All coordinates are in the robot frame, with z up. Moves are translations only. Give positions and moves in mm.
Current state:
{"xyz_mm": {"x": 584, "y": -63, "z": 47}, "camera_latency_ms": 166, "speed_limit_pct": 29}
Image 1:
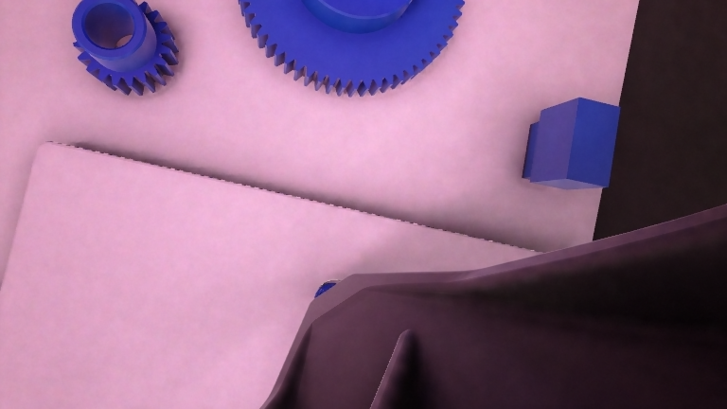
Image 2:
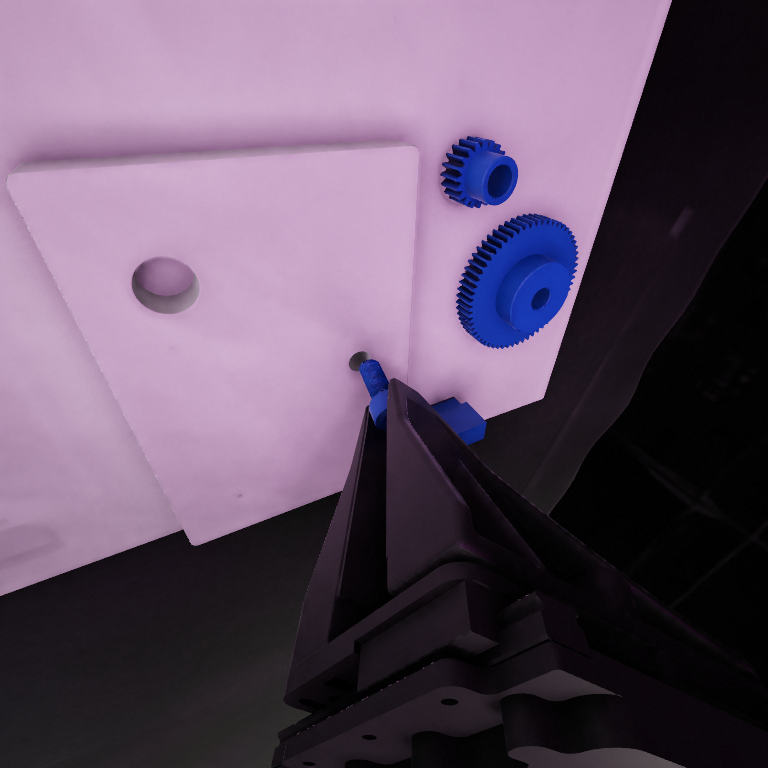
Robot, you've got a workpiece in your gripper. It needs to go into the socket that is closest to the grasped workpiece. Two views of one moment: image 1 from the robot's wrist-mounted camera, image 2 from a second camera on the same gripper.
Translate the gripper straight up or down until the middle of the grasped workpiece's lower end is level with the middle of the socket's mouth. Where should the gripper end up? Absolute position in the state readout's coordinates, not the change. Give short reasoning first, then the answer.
Now at {"x": 584, "y": -63, "z": 47}
Move by {"x": 0, "y": 0, "z": -7}
x: 584 + 0 = 584
y: -63 + 0 = -63
z: 47 - 7 = 40
So: {"x": 584, "y": -63, "z": 40}

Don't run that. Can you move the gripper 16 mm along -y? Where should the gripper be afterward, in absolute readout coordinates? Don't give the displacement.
{"x": 584, "y": -79, "z": 47}

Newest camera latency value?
166 ms
